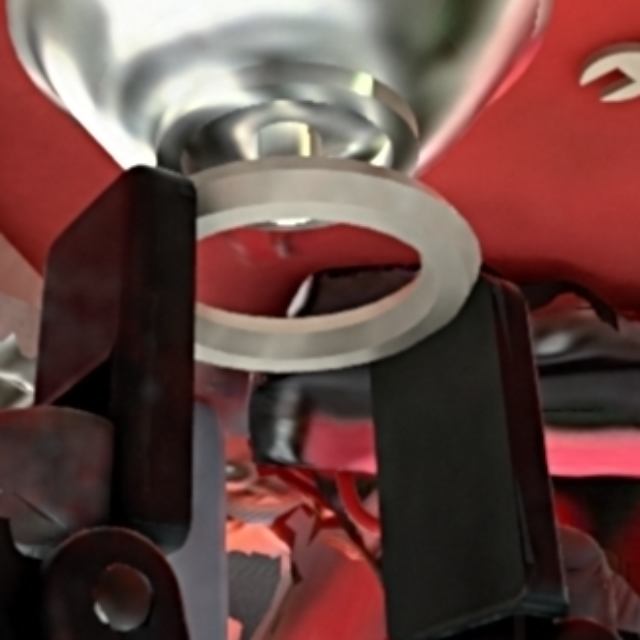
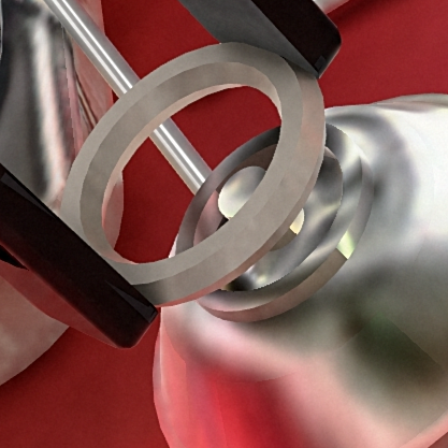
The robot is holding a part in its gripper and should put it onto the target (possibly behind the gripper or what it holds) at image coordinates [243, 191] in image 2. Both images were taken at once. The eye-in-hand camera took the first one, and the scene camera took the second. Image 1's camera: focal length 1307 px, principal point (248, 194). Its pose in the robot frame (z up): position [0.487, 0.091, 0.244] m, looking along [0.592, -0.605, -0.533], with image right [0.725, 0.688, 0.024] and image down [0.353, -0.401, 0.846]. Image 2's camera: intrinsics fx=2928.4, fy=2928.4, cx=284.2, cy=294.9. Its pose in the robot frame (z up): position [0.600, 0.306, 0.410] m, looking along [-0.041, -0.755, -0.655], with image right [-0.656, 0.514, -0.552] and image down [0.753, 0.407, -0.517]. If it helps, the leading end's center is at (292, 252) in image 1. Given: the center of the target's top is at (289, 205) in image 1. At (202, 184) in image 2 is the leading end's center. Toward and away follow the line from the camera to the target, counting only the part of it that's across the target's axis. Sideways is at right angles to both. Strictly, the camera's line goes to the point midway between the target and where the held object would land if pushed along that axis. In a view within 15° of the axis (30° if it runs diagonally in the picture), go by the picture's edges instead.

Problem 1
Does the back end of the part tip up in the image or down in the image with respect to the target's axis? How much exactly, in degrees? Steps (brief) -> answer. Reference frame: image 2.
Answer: Leading end at (202, 184)
10 mm back along its center line: (159, 142)
If it were straight, that would be at (158, 142)
The difference has a component of 1.6 px up in the image
At about 7.73 px/mm, that's 1.6 / 7.73 = 0.2 mm
Its back end leans asin(0.2 / 10) = 1° that way, so its leading end points down in the image
Final answer: up, 1°

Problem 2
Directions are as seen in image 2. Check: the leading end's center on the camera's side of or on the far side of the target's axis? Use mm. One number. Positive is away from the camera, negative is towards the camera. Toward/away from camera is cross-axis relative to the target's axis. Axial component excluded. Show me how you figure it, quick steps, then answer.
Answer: Image 2: leading end at (202, 184), target at (243, 191)
Image 1: leading end at (292, 252), target at (289, 205)
Let g be the gap along the axis, d the offset away from image 2's camera, and s the offset downward in image 2
s ≈ 3.1 mm
In image 2 it looks 4.5 mm out along the axis: 0.78 g + 0.63 d = 4.5
In image 1 it looks 0.1 mm across the axis (right is positive): -0.77 d + 0.64 s = 0.1
Solving: g = 3.8 mm, d = 2.4 mm
Final answer: 2.4

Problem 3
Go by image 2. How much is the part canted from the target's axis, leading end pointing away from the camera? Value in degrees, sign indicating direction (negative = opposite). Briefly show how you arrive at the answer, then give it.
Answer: If it were straight, the part would be seen about 52° from end-on
It's seen about 52° from end-on
Its back end leans 52 - 52 = 0°
Final answer: 0

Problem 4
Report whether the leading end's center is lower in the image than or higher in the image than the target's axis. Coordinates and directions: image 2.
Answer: lower

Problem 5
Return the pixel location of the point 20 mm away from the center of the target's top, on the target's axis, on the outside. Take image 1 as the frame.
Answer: (296, 370)

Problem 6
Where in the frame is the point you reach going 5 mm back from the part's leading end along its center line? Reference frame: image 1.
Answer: (293, 291)

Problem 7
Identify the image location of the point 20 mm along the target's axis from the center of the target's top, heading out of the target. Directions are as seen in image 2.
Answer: (155, 106)

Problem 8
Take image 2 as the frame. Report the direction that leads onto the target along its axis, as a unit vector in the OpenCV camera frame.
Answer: [0.55, 0.52, 0.65]

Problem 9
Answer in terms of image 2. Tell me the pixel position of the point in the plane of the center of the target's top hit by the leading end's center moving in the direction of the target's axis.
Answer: (219, 200)

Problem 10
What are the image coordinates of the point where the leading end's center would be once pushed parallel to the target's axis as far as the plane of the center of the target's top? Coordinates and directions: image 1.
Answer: (290, 223)
